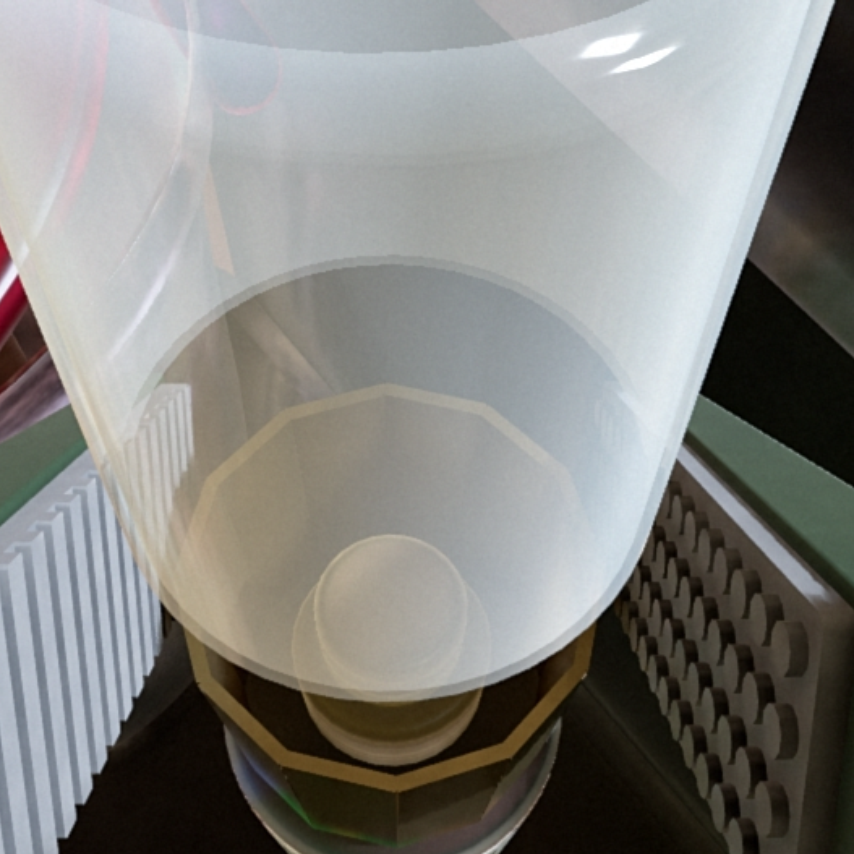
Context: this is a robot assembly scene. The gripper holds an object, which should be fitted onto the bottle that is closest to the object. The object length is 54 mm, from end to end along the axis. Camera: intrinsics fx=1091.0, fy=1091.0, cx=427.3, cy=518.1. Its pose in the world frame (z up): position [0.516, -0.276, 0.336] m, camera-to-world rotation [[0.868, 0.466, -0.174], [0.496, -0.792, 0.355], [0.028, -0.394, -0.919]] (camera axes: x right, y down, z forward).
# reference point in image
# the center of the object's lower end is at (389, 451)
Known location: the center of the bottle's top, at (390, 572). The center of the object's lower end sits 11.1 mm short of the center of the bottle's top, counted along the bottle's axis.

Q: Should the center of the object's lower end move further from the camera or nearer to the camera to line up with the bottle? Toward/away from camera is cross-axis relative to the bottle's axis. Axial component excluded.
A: Nearer
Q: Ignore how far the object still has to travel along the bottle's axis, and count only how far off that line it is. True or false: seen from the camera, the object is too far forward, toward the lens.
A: False
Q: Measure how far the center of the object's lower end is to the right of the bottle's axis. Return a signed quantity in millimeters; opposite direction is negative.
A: -0.1
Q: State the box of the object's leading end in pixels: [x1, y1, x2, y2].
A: [117, 257, 657, 701]
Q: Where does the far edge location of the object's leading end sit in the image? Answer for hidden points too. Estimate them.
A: (387, 257)
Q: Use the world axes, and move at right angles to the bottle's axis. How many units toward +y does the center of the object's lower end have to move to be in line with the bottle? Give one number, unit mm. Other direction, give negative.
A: -6.2
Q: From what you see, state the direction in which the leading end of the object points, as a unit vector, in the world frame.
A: [0.08, -0.12, -0.99]
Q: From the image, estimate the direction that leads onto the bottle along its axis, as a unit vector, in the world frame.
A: [0.00, 0.00, -1.00]
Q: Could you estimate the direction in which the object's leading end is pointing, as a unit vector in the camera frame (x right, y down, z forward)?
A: [-0.02, 0.52, 0.85]
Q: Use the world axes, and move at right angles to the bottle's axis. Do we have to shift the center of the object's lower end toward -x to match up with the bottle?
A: No
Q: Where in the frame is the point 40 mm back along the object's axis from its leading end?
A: (379, 48)
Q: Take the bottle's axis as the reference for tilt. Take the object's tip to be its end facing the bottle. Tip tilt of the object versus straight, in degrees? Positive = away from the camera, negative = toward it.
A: -8°
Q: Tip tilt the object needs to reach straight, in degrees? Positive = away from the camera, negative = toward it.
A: +8°
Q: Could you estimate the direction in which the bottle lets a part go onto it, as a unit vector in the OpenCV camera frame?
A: [-0.03, 0.39, 0.92]
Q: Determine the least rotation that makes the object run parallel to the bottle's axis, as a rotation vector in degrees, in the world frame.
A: [7, 5, 0]
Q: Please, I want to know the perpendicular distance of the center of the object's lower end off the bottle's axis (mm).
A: 7.3 mm
